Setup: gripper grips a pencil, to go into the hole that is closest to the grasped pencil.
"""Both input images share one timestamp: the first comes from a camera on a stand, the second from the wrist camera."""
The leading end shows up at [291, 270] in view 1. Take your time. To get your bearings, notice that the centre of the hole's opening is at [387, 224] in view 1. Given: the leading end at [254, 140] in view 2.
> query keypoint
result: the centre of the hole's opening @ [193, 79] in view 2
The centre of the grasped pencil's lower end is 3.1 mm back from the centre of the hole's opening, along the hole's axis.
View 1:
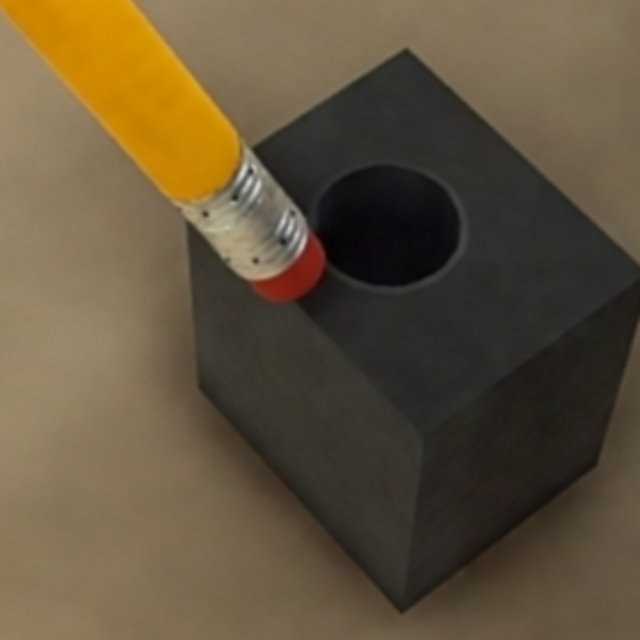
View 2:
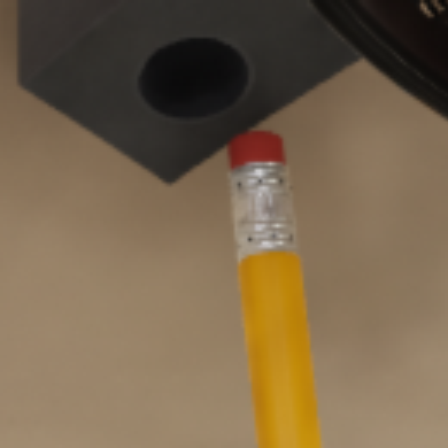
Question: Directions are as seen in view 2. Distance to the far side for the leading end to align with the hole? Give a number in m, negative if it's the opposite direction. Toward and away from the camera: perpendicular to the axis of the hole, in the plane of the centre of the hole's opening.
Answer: -0.0091

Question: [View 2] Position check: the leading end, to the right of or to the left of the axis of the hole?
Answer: Right

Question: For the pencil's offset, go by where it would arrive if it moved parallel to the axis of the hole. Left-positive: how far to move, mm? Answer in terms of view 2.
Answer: 5.8 mm

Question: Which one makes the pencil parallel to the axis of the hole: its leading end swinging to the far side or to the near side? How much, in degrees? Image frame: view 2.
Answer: Far side, 25°

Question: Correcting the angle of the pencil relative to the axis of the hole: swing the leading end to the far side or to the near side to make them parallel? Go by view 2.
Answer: Far side
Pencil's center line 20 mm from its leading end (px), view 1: [179, 138]
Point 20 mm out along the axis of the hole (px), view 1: [398, 81]
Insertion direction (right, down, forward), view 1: [0.01, 0.52, 0.86]
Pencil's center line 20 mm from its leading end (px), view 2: [271, 286]
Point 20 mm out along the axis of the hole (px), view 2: [210, 182]
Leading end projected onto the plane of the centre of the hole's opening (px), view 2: [251, 125]
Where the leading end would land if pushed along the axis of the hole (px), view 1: [291, 290]

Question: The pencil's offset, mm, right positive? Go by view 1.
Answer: -8.1 mm

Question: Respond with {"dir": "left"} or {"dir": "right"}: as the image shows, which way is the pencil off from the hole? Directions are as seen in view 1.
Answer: {"dir": "left"}

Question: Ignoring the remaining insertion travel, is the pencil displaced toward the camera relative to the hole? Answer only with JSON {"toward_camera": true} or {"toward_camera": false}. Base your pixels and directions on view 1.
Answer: {"toward_camera": true}

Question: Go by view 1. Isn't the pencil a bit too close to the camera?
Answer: Yes
